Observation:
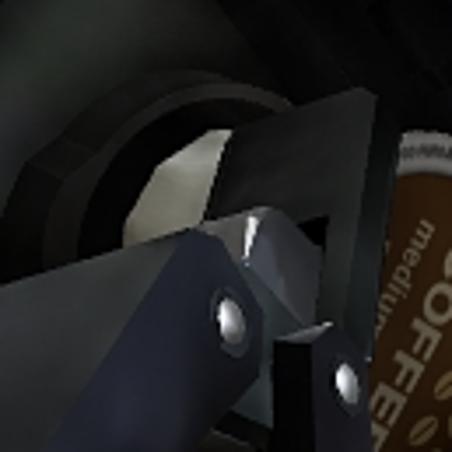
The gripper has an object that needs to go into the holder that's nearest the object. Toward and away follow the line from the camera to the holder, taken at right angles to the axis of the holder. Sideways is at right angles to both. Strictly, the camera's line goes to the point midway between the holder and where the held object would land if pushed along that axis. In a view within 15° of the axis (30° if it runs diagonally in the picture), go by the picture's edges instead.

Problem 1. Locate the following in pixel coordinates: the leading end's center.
x=225, y=246
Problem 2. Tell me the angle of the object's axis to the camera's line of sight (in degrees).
33.5°
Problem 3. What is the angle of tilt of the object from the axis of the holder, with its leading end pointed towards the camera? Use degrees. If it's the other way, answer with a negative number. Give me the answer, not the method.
-0.9
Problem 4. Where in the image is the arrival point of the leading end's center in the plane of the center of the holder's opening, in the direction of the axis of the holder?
x=212, y=239
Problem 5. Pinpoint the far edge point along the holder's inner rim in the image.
x=313, y=296
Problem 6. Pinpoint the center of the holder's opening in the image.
x=211, y=243
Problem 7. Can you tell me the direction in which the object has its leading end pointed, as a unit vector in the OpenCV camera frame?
[-0.55, -0.21, 0.81]
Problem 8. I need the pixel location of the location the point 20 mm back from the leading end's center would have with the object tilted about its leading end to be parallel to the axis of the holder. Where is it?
x=296, y=283
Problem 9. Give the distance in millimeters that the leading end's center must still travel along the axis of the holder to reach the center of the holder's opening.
4.1 mm
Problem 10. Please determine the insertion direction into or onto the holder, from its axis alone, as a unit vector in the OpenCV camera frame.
[-0.56, -0.22, 0.80]
